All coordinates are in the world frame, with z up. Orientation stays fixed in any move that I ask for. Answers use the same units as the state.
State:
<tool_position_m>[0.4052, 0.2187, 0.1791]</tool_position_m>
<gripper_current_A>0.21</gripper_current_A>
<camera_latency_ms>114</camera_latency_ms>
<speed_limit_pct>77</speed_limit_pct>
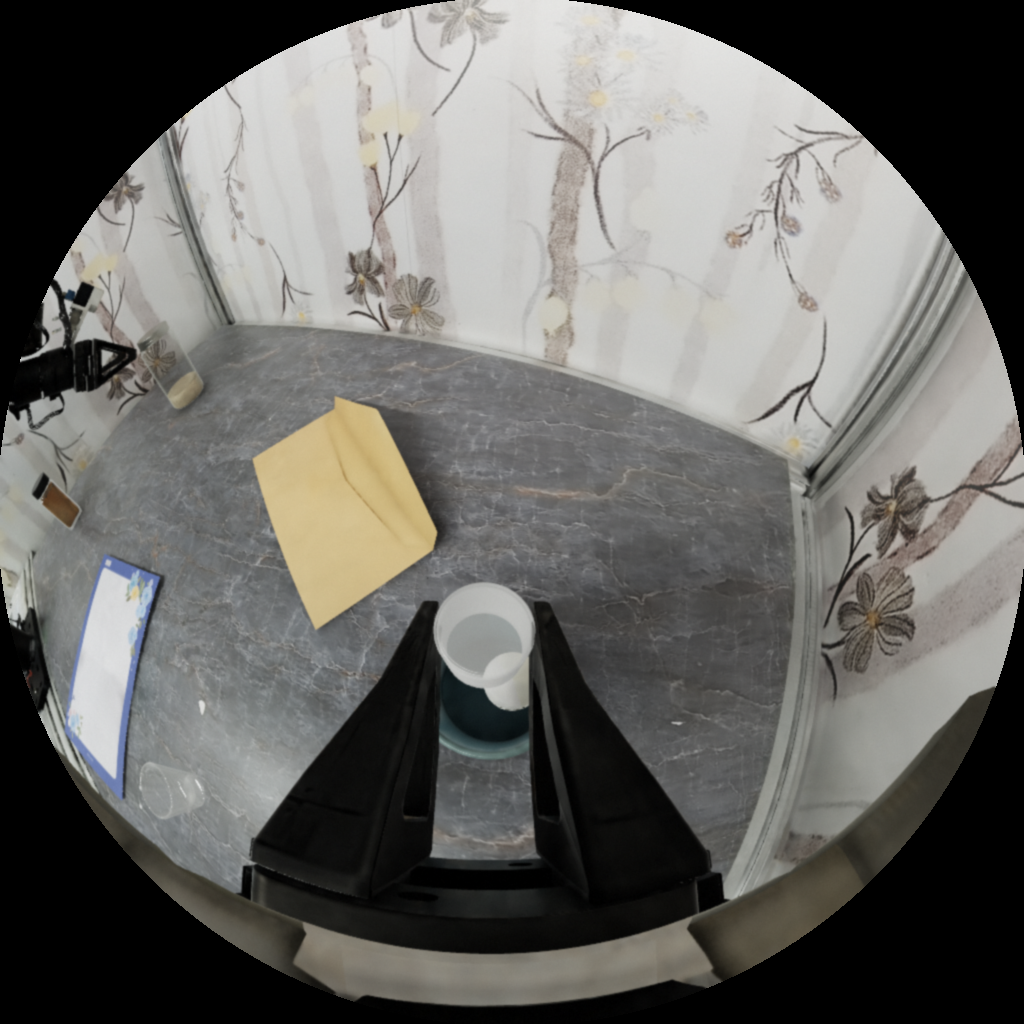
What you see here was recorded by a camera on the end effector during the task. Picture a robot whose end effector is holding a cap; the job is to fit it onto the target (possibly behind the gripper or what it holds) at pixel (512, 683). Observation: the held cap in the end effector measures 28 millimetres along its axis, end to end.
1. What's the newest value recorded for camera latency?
114 ms

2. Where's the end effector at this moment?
[0.4052, 0.2187, 0.1791]

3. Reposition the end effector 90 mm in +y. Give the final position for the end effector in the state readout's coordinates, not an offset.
[0.4052, 0.3087, 0.1791]
